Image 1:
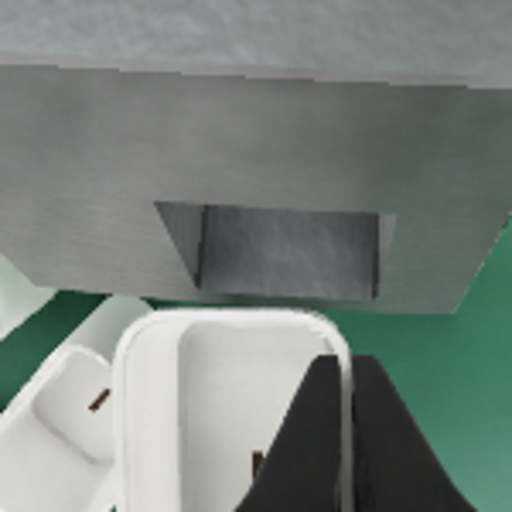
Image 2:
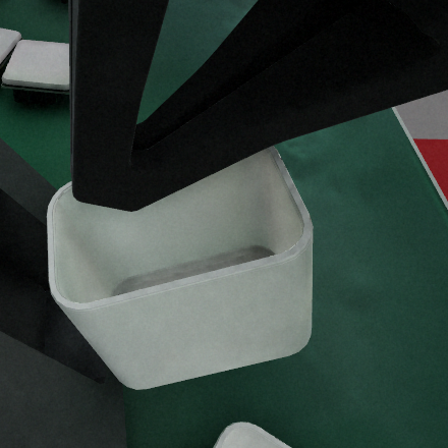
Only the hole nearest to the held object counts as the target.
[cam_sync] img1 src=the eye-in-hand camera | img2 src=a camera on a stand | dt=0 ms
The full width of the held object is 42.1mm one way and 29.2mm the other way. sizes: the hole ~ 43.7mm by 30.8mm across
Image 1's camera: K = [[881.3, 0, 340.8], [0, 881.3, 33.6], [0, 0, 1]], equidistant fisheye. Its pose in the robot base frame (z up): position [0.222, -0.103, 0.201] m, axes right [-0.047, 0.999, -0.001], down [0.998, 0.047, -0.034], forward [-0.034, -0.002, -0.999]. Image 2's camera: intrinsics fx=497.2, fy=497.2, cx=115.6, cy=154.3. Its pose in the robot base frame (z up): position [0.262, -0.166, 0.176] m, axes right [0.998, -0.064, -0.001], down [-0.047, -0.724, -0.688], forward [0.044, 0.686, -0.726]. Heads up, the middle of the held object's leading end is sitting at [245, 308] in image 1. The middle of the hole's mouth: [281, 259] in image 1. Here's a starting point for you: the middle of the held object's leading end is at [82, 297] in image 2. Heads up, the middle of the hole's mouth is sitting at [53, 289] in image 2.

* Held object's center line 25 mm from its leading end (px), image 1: [247, 477]
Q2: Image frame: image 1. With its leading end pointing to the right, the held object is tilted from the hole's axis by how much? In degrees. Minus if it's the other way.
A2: -5
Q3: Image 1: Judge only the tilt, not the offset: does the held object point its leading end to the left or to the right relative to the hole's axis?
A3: Left
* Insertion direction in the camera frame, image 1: [0.04, -0.85, 0.53]
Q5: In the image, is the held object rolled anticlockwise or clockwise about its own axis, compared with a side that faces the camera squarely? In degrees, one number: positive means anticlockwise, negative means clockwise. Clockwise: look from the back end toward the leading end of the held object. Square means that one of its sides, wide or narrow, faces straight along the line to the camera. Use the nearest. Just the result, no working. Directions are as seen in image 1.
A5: 5
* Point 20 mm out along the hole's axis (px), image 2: [131, 261]
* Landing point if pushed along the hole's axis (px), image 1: [249, 257]
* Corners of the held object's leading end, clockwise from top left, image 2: [44, 197], [105, 292], [116, 386], [47, 304]
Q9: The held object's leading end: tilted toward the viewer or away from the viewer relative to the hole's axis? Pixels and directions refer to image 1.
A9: Toward
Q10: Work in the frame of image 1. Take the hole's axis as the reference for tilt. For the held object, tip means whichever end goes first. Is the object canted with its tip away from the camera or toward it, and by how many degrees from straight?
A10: Tip toward the camera, 14°
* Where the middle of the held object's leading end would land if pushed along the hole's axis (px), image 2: [52, 308]
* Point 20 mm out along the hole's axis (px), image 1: [271, 393]
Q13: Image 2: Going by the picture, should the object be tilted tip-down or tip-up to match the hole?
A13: tip-down
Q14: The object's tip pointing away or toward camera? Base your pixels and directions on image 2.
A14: toward
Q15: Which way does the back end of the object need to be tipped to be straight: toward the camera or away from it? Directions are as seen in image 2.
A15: The back end needs to be tipped toward the camera.
